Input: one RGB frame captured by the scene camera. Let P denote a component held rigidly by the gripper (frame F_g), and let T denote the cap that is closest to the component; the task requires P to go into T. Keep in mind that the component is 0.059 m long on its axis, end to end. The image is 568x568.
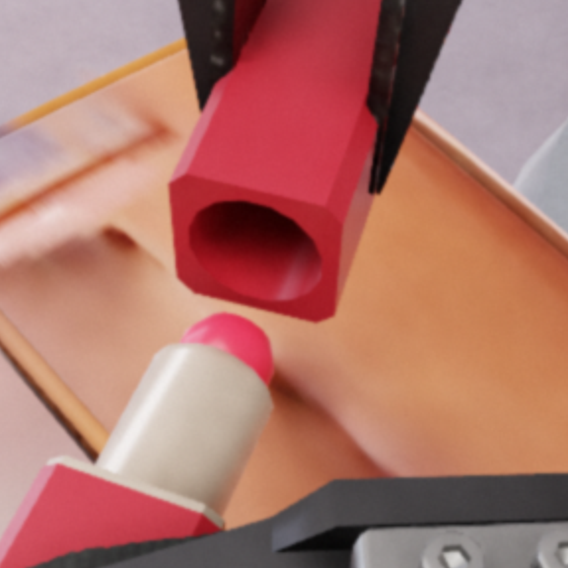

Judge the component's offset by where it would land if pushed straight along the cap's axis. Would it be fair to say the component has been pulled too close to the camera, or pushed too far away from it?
pushed
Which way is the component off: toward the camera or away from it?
Away from the camera, 9.1 mm.
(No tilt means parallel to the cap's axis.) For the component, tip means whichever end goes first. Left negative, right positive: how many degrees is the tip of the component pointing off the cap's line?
5°
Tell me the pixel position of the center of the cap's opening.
(255, 252)
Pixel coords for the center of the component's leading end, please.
(242, 328)
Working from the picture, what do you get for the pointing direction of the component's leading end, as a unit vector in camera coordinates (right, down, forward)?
[0.34, -0.80, 0.49]
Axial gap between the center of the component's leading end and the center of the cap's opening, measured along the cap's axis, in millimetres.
4.3 mm
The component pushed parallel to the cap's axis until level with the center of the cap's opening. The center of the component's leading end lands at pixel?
(252, 302)
